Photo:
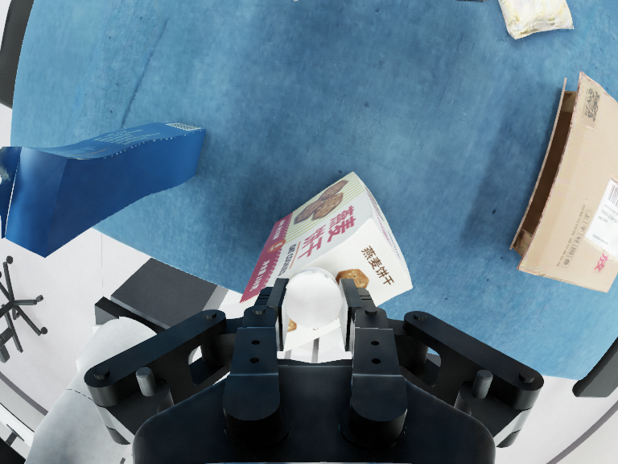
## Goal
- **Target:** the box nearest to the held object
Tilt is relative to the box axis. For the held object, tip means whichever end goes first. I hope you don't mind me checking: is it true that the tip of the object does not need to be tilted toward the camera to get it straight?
No
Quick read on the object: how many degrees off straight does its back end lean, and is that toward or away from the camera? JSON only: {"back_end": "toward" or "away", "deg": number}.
{"back_end": "toward", "deg": 19}
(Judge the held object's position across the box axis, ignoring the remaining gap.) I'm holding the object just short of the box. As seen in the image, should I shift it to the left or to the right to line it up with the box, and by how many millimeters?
To the left, 3.6 mm
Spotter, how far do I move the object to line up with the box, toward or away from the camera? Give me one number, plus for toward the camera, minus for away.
-20.6 mm
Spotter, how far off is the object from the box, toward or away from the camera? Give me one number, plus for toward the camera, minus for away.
+20.6 mm
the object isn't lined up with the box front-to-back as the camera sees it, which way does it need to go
back, away from the camera
